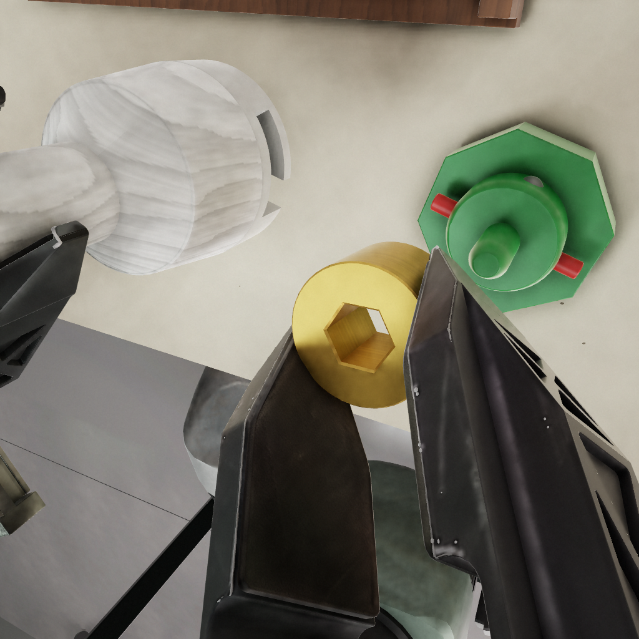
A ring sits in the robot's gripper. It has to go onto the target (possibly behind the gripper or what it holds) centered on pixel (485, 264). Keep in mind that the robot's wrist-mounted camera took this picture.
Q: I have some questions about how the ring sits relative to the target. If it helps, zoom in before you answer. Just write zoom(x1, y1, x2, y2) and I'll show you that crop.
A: zoom(300, 170, 540, 410)
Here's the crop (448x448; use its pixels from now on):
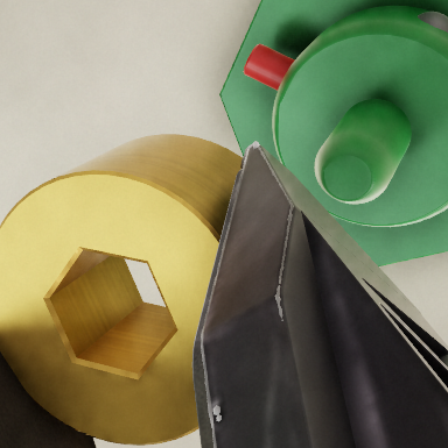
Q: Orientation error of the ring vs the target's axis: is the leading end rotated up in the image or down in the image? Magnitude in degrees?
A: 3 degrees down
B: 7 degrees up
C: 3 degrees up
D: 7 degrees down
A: D
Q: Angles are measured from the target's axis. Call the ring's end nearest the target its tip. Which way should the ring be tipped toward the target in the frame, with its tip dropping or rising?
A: rising
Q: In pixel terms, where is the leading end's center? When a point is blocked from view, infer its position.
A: (176, 259)
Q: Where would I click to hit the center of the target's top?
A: (347, 177)
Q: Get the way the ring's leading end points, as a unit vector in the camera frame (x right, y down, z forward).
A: [0.46, -0.30, 0.83]
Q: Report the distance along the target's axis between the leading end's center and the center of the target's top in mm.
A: 26.0 mm
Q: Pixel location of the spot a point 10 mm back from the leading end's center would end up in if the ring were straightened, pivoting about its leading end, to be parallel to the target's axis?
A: (141, 301)
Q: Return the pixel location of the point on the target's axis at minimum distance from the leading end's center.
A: (290, 268)
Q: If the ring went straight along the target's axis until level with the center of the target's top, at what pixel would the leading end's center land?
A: (248, 173)
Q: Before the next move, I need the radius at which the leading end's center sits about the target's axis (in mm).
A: 11.7
